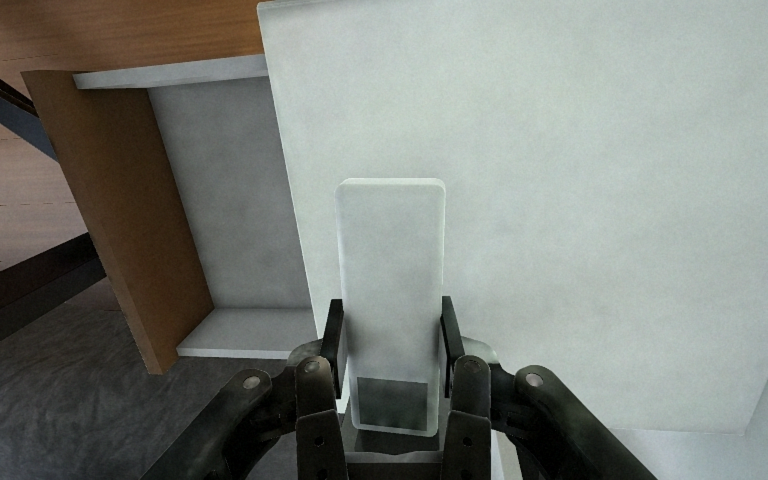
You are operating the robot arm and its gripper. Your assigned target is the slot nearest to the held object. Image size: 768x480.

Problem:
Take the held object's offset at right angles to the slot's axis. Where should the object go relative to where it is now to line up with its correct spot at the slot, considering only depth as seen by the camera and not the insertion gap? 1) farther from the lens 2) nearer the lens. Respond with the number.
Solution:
2
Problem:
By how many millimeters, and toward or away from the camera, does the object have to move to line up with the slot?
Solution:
1.7 mm toward the camera.
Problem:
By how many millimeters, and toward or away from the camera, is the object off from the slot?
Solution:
1.7 mm away from the camera.
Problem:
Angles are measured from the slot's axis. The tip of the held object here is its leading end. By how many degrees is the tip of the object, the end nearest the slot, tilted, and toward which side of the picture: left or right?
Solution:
5° to the left
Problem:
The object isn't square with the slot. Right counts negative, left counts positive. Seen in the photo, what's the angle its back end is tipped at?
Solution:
-5°
